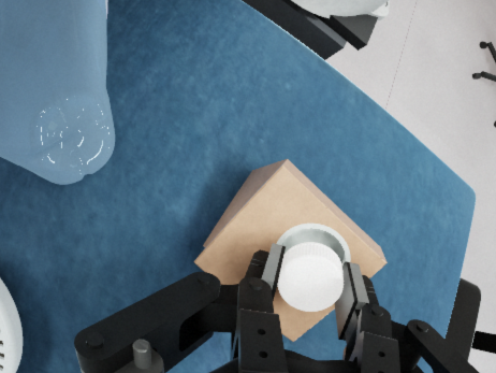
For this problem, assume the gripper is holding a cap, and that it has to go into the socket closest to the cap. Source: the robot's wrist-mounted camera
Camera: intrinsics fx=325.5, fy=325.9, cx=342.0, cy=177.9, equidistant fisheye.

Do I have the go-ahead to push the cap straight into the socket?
Yes. It's lined up and straight, so slide it straight in.
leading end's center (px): (310, 271)
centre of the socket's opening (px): (311, 259)
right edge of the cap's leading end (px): (342, 272)
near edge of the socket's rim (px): (314, 228)
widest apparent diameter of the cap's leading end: 63 px
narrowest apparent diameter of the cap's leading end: 56 px
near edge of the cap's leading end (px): (312, 242)
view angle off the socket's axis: 26°
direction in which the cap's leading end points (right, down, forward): [-0.08, -0.19, 0.98]
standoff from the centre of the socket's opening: 17.0 mm
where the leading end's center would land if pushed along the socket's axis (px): (311, 256)
